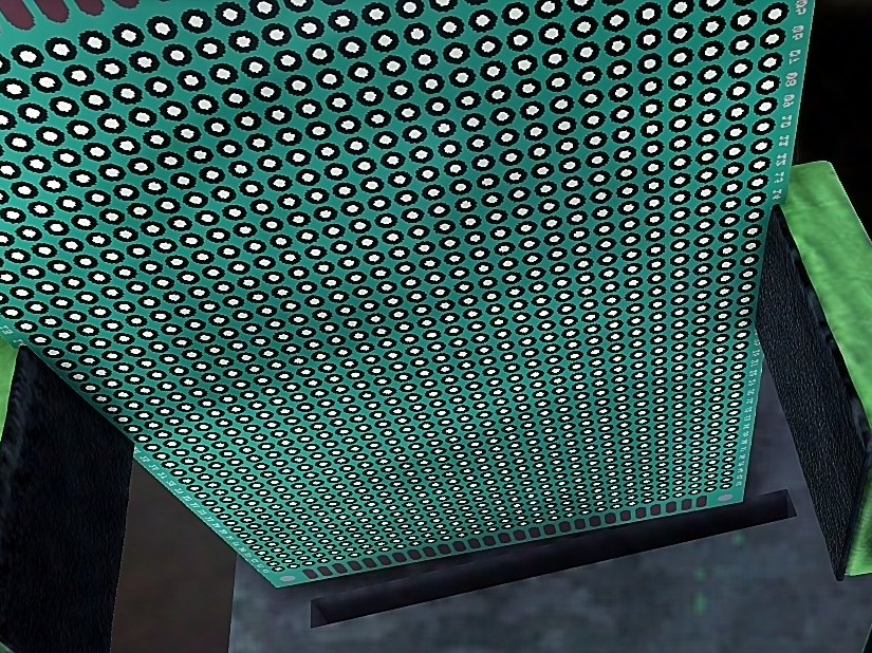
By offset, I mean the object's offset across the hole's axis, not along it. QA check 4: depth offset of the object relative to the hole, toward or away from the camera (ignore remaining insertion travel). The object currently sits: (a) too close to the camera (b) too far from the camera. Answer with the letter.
b

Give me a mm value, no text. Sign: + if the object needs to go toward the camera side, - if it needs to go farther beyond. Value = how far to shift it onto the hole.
3

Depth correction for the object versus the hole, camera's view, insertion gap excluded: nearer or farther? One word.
nearer

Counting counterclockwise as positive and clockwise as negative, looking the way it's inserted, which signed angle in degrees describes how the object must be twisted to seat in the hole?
2°

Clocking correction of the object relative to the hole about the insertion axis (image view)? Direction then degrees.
CCW 2 deg

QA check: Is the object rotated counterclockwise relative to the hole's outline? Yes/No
No

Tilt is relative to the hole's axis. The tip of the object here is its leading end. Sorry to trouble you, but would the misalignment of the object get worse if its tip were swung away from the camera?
Yes

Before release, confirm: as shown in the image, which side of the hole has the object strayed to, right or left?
Left
